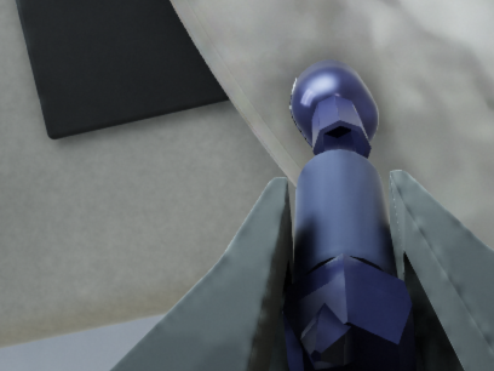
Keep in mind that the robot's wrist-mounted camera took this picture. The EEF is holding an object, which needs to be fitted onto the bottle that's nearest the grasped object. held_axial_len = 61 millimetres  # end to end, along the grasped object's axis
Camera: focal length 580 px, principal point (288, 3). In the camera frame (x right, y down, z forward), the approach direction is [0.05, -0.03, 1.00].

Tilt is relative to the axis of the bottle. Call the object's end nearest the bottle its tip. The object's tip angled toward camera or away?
toward
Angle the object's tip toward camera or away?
away
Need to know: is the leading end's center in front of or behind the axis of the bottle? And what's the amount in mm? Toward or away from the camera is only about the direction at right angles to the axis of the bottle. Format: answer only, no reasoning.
4 mm behind
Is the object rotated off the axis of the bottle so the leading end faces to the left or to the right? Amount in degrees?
1.4 degrees right
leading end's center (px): (339, 189)
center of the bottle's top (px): (341, 149)
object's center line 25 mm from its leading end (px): (343, 250)
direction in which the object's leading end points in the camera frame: [0.05, -0.16, 0.99]
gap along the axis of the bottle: 21 mm
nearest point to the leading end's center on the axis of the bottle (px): (345, 173)
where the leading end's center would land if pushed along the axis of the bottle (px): (336, 163)
